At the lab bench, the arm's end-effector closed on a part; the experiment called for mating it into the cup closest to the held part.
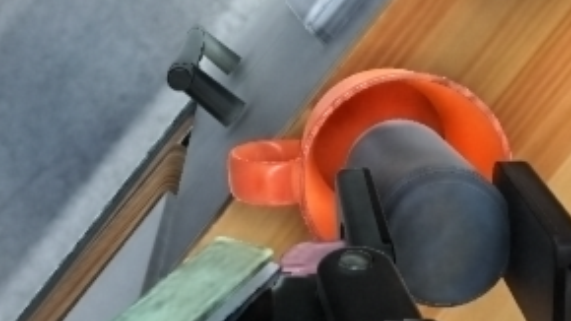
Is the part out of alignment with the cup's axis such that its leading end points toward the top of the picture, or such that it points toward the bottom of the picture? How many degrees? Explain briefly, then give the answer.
Leading end at [398, 173]
50 mm back along its center line: [441, 234]
If it were straight, that would be at [453, 248]
The difference has a component of 13.6 px toward the top of the picture
At about 5.01 px/mm, that's 13.6 / 5.01 = 2.7 mm
Its tail end leans asin(2.7 / 50) = 3° that way, so its leading end points toward the bottom of the picture
Answer: Down, 3°
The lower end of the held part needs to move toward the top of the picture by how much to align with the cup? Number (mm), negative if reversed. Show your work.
Leading end at [398, 173], cup at [406, 180]
Gap along the axis ≈ 9.3 mm
Pushed straight in, it lands at [391, 163]
Its miss has a component of 16.7 px toward the top of the picture
Scale that way ≈ 3.67 px/mm
Offset = 16.7 / 3.67 = 4.6 mm
Answer: -4.6
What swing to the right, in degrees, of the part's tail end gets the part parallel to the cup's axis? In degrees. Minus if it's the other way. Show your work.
Leading end at [398, 173]
50 mm back along its center line: [441, 234]
If it were straight, that would be at [453, 248]
The difference has a component of 12.2 px to the left
At about 5.12 px/mm, that's 12.2 / 5.12 = 2.4 mm
Its tail end leans asin(2.4 / 50) = 3° that way, so its leading end points to the right
Answer: 3
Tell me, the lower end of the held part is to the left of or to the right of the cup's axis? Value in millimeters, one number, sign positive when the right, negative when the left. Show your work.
Leading end at [398, 173], cup at [406, 180]
Gap along the axis ≈ 9.3 mm
Pushed straight in, it lands at [391, 163]
Its miss has a component of 15.1 px to the left
Scale that way ≈ 3.73 px/mm
Offset = 15.1 / 3.73 = 4.0 mm
Answer: -4.0
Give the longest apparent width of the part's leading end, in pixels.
111 px
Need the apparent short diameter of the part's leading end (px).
108 px
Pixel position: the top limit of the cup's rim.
[408, 79]
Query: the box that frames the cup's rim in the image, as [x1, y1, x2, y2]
[305, 80, 506, 278]
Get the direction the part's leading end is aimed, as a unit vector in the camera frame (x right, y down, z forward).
[0.00, -0.05, 1.00]
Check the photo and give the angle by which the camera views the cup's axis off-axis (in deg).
21°
